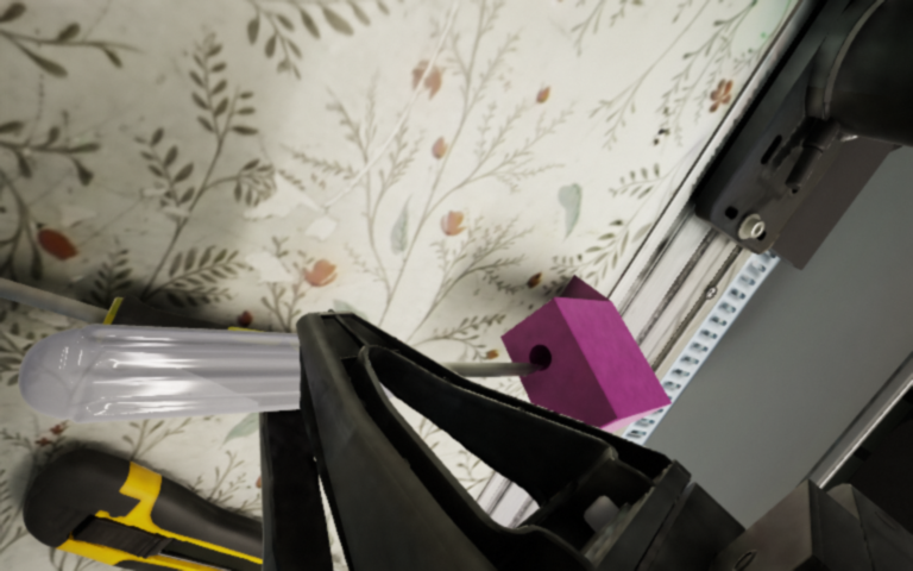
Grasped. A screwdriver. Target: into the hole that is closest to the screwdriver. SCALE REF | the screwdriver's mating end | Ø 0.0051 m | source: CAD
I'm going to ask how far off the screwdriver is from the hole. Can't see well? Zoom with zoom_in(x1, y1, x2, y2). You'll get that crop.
zoom_in(450, 290, 590, 430)
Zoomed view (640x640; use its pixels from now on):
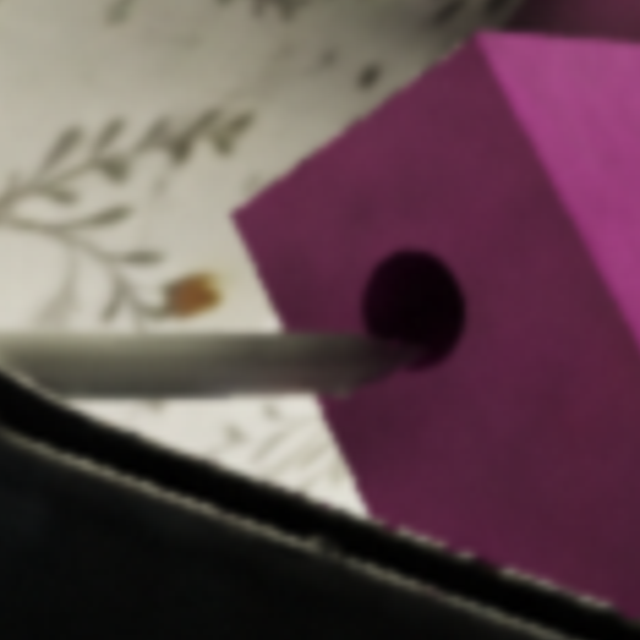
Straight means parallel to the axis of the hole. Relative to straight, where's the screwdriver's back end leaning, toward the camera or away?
It's leaning toward the camera.
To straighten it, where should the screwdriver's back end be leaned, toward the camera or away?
It should be leaned away from the camera.
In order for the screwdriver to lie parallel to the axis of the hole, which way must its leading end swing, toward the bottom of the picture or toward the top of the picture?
Up
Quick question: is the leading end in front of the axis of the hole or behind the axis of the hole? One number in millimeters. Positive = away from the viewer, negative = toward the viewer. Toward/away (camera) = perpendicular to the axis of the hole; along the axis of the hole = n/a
-6
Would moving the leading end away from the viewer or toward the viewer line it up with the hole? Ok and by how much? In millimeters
Away, 6 mm
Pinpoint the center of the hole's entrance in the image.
(412, 310)
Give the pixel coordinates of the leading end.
(403, 363)
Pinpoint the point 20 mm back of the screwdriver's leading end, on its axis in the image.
(255, 364)
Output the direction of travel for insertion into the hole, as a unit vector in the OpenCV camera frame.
[0.68, 0.06, 0.73]
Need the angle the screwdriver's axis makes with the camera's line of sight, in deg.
32.5 deg
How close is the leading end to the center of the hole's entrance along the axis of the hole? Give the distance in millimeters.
11 mm
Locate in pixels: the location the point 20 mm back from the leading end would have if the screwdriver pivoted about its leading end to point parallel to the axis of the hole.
(251, 380)
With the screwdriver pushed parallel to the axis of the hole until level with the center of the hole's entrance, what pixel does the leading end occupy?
(478, 355)
